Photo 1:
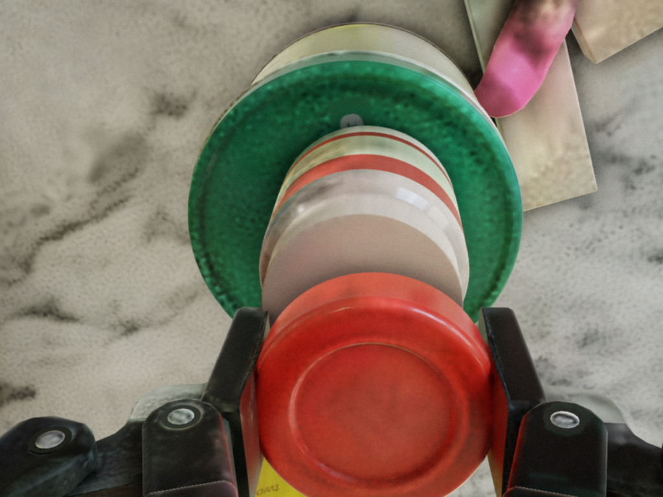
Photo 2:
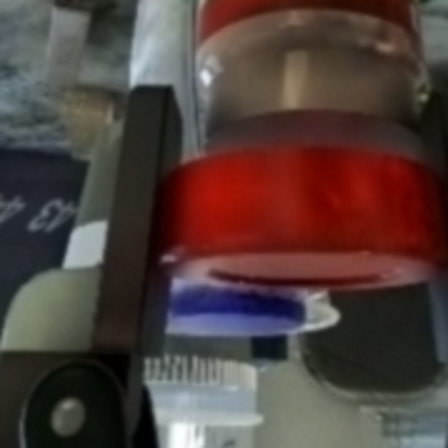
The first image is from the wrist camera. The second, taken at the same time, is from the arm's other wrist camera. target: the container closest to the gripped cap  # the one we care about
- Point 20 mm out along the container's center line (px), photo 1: (358, 362)
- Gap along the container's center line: 9.0 mm
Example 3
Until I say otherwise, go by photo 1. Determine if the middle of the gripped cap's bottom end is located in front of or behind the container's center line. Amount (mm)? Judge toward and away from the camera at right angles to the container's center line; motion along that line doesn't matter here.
10.2 mm behind
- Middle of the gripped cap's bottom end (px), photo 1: (373, 377)
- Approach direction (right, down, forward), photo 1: [0.06, -0.41, 0.91]
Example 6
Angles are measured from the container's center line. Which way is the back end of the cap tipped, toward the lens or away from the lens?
Toward the lens
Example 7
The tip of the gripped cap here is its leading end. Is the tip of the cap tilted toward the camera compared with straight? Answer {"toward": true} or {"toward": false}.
{"toward": false}
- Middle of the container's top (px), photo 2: (311, 153)
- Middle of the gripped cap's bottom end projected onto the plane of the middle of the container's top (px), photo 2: (300, 132)
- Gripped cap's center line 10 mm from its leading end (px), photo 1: (372, 405)
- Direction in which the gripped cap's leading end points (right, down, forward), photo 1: [0.07, -0.35, 0.93]
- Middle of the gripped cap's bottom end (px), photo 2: (301, 185)
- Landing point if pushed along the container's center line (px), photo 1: (374, 352)
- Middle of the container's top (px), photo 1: (361, 307)
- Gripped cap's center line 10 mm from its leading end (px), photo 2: (302, 251)
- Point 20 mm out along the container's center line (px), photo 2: (314, 271)
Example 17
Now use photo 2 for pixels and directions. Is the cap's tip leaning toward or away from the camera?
It's leaning toward the camera.
